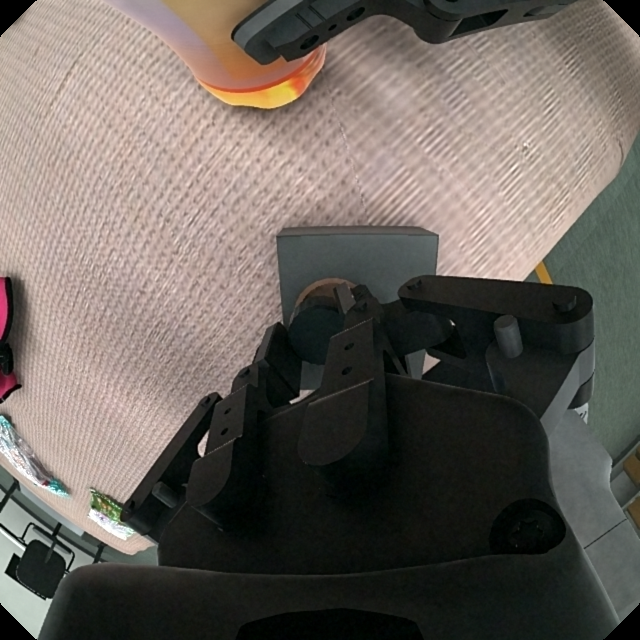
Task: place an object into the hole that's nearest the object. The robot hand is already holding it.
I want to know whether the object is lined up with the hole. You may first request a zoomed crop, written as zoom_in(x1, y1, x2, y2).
zoom_in(250, 210, 390, 350)
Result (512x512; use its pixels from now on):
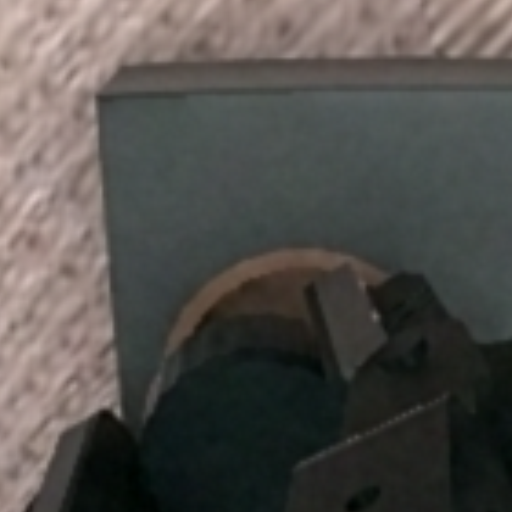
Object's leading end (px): (260, 422)
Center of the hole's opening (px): (301, 384)
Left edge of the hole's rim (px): (180, 393)
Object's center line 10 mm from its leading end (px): (261, 452)
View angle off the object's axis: 22°
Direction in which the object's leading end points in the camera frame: [0.00, -0.36, 0.93]
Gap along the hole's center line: 12.0 mm
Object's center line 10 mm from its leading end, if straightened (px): (261, 456)
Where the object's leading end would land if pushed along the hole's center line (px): (259, 386)
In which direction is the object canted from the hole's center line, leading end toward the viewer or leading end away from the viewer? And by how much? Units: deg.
4° away
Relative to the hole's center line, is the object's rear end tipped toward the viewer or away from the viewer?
Toward
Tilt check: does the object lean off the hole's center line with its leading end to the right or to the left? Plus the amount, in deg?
0°
